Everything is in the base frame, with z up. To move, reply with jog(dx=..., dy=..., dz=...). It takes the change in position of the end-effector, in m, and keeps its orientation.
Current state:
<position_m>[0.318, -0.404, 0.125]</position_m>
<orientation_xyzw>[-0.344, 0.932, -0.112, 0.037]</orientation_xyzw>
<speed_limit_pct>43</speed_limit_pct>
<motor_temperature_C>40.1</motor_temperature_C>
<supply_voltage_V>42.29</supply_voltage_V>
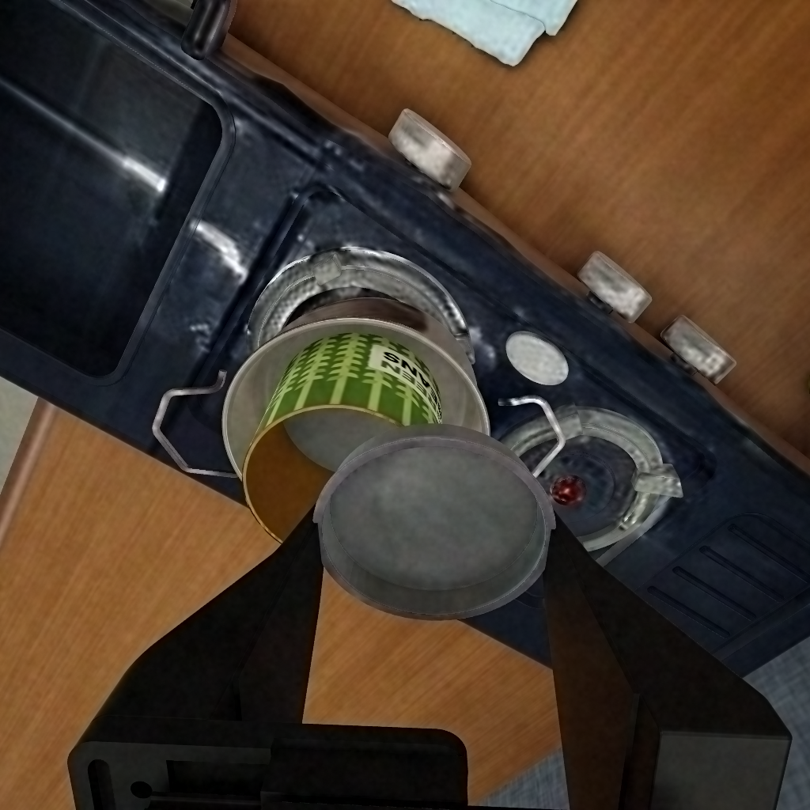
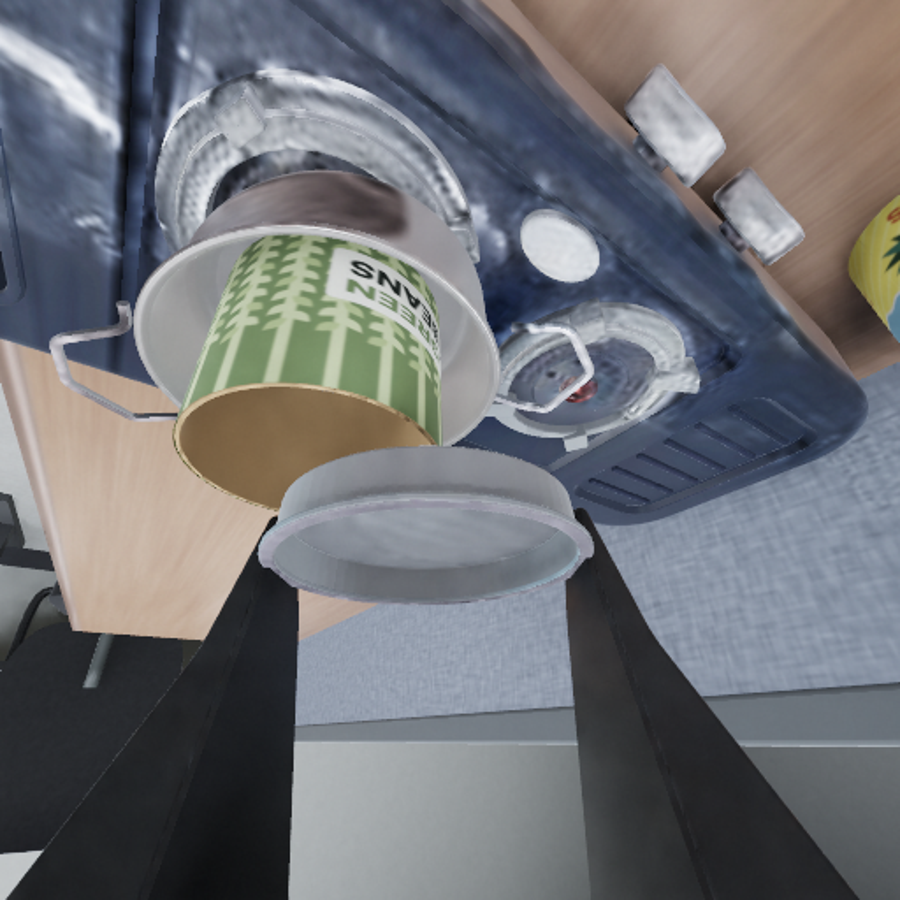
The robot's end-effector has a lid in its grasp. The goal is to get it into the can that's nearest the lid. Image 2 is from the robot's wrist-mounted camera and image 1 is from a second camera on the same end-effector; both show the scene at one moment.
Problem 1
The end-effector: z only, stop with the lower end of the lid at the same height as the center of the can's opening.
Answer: jog(dx=0.000, dy=0.000, dz=-0.018)
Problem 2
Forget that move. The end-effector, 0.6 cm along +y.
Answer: jog(dx=0.000, dy=0.006, dz=0.000)
